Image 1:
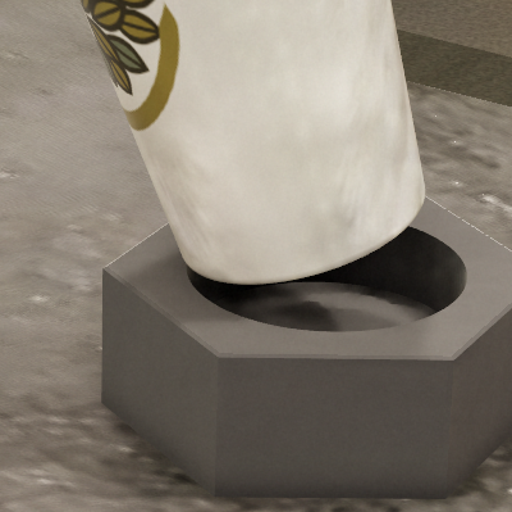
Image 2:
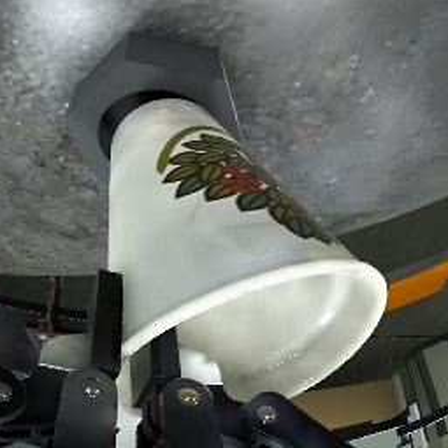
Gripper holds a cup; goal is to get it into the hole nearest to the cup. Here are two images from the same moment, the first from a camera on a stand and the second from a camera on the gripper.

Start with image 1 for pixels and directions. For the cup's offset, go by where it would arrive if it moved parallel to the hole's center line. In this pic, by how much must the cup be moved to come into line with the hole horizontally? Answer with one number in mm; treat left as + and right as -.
-6.0 mm
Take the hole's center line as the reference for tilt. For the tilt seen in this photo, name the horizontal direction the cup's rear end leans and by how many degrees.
Left, 17°
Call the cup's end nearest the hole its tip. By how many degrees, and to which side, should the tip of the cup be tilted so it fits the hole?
17° to the left
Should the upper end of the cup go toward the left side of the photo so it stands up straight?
No
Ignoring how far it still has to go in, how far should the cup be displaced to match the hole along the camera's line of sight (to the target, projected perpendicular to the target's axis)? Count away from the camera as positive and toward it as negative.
-2.6 mm
